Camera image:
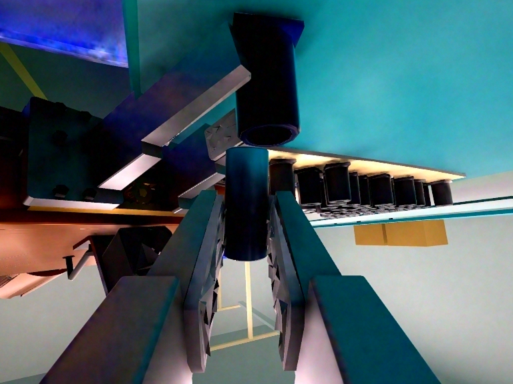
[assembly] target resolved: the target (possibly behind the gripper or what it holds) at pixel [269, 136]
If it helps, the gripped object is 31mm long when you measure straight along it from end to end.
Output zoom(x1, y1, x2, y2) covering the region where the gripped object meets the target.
zoom(120, 100, 350, 330)
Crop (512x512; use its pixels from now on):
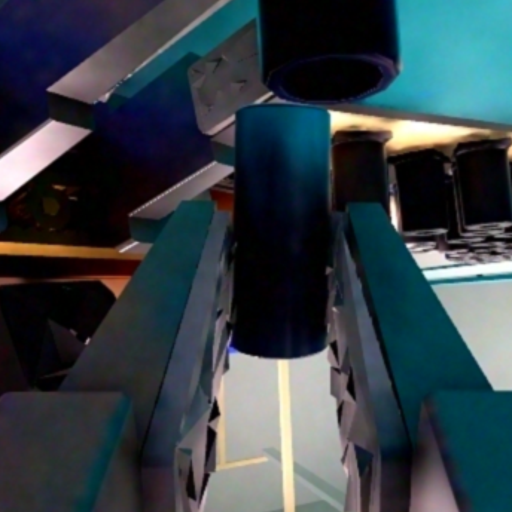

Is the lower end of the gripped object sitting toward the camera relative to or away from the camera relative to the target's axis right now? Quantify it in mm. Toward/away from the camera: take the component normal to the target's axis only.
toward, 2.0 mm

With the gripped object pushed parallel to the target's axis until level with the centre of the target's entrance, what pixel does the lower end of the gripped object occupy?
[281, 78]

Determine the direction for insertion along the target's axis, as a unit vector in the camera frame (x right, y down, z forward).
[-0.05, -0.98, 0.17]

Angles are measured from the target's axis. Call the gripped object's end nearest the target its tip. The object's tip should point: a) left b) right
a

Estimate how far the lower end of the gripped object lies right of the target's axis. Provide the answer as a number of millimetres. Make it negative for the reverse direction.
-6.7

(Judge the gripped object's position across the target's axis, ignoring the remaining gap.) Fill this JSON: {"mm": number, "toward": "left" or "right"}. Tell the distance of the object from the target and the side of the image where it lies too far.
{"mm": 6.7, "toward": "left"}

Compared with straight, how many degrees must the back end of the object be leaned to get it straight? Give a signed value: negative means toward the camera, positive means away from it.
-10°

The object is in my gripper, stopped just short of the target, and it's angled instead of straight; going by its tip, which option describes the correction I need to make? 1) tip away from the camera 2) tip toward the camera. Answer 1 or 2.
1

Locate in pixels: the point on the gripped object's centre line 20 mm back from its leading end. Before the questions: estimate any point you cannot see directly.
[280, 263]

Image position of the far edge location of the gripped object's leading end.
[286, 119]

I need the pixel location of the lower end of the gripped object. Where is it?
[283, 111]

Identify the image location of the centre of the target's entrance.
[331, 81]
